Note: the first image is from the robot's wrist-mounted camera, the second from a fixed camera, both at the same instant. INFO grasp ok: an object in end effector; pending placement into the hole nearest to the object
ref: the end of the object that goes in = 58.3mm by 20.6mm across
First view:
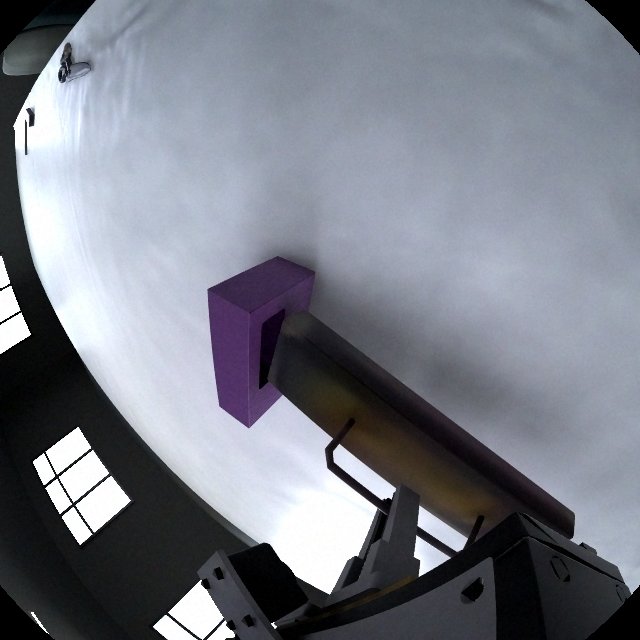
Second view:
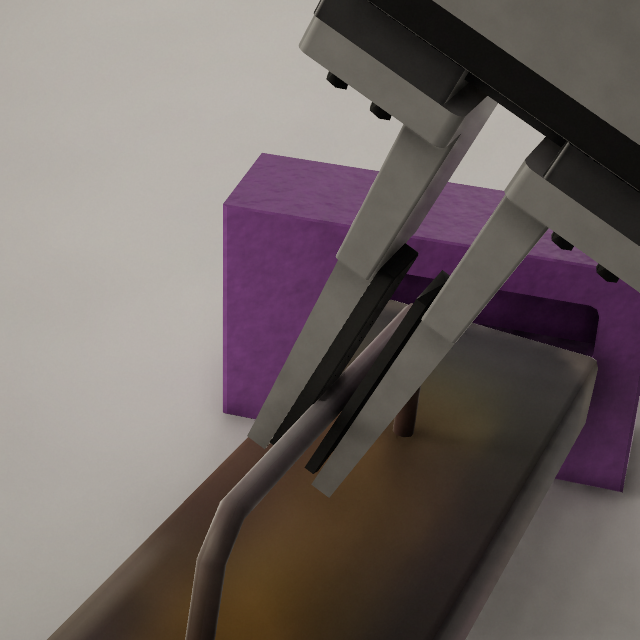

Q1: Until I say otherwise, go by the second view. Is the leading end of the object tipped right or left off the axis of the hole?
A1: right
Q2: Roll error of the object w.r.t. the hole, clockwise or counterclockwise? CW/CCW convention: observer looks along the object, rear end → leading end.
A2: clockwise
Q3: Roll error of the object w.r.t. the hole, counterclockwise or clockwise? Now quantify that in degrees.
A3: clockwise, 3 degrees
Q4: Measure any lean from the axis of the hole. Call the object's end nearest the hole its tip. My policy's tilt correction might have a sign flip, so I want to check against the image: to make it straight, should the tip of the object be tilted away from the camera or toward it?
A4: The tip should be tilted toward the camera.
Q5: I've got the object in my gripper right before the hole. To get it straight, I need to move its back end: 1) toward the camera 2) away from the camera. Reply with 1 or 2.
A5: 2
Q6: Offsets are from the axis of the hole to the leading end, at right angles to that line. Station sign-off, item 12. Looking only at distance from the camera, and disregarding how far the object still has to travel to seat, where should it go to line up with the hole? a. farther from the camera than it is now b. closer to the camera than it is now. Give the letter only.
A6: b
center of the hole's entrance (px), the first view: [271, 351]
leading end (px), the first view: [283, 346]
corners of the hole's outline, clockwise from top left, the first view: [261, 323], [285, 306], [278, 372], [258, 390]
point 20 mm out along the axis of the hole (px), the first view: [295, 366]
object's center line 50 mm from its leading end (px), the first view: [341, 394]
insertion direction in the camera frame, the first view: [-0.84, -0.42, 0.33]
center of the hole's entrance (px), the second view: [477, 325]
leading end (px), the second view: [484, 359]
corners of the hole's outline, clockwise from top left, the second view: [365, 266], [600, 307], [588, 383], [361, 342]
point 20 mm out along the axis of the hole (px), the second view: [461, 365]
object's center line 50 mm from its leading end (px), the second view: [421, 442]
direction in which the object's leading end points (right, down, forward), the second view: [0.38, -0.36, 0.85]
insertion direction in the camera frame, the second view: [0.28, -0.50, 0.82]
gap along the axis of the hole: 4.9 mm
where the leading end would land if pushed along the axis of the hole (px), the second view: [487, 350]
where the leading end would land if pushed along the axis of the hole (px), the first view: [277, 342]
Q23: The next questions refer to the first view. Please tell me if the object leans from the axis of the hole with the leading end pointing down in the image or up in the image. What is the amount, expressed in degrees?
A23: up, 10 degrees
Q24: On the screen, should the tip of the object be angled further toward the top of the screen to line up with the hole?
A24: No
